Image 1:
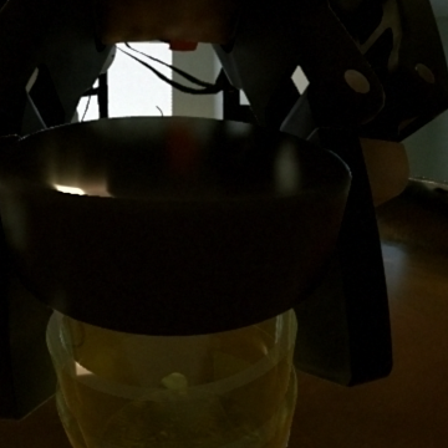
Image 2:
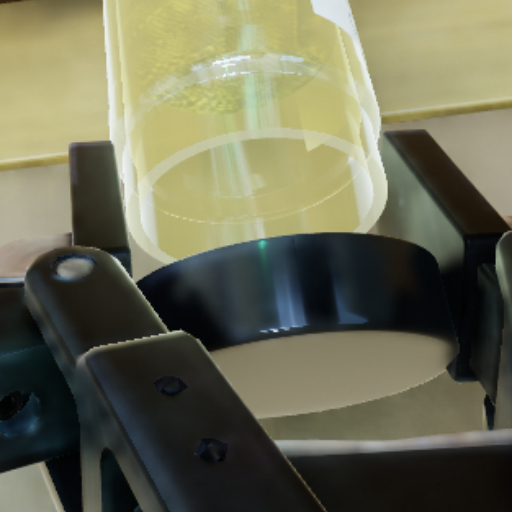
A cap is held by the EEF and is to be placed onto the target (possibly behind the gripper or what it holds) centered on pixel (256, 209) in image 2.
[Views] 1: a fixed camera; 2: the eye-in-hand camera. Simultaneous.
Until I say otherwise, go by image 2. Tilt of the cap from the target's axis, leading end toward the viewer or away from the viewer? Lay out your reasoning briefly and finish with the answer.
Leading end at (275, 292)
10 mm back along its center line: (288, 365)
If it were straight, that would be at (287, 359)
The difference has a component of 6.7 px away from the viewer
At about 3.4 px/mm, that's 6.7 / 3.4 = 2.0 mm
Its back end leans asin(2.0 / 10) = 12° that way, so its leading end points toward the viewer
Answer: Toward
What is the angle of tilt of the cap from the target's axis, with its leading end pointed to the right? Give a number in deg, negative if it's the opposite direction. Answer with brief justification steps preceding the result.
Leading end at (275, 292)
10 mm back along its center line: (288, 365)
If it were straight, that would be at (287, 359)
The difference has a component of 0.5 px to the right
At about 7.59 px/mm, that's 0.5 / 7.59 = 0.1 mm
Its back end leans asin(0.1 / 10) = 1° that way, so its leading end points to the left
Answer: -1
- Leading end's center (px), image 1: (170, 223)
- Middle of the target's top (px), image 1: (170, 312)
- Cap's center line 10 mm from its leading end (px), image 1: (173, 153)
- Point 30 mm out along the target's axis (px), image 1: (163, 106)
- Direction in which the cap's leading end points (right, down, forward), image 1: [-0.08, 0.87, 0.49]
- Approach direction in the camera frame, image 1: [0.00, 0.94, 0.33]
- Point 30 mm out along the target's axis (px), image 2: (289, 404)
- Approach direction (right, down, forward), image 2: [-0.03, -0.73, 0.68]
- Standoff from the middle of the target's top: 14.0 mm
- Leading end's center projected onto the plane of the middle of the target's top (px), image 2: (261, 208)
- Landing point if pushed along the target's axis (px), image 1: (174, 311)
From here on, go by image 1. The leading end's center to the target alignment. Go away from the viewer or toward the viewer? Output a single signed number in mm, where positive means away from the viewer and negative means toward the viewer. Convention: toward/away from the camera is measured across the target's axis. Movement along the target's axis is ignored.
-0.1
